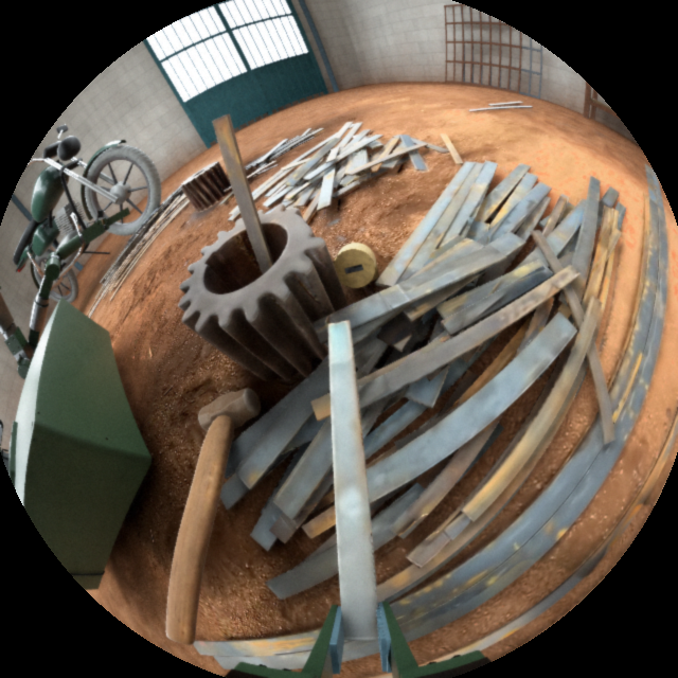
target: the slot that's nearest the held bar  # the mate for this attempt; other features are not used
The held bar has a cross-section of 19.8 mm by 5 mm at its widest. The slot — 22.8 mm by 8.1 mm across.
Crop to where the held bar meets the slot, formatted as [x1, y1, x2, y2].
[260, 240, 420, 400]
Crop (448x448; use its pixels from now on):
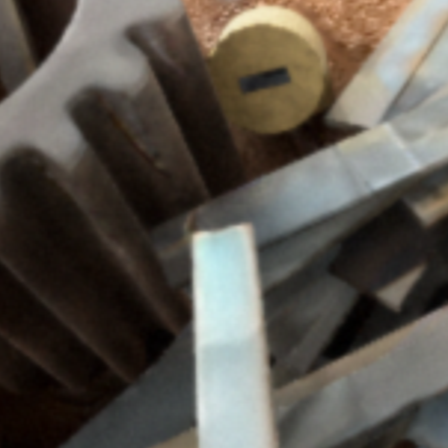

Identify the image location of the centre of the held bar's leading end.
(223, 234)

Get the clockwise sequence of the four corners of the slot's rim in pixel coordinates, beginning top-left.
(239, 78), (284, 66), (289, 82), (244, 93)

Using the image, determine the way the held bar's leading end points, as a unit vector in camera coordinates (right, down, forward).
[-0.05, -0.74, 0.67]

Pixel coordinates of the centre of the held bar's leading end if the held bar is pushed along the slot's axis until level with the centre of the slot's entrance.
(263, 91)

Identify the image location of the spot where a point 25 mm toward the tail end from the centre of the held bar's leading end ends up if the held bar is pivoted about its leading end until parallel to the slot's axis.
(209, 280)

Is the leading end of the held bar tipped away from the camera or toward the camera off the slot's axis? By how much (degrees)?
8° toward

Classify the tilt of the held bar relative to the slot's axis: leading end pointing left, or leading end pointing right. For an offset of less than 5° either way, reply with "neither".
Left

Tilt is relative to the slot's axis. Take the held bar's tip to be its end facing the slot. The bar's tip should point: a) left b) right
b

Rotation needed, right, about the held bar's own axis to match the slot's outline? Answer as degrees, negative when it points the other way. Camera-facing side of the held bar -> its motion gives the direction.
-8

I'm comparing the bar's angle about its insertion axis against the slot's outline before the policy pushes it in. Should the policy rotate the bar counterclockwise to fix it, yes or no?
Yes.

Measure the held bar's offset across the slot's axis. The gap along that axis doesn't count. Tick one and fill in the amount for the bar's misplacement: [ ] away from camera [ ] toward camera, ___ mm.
Away from camera, 5.7 mm

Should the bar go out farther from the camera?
No
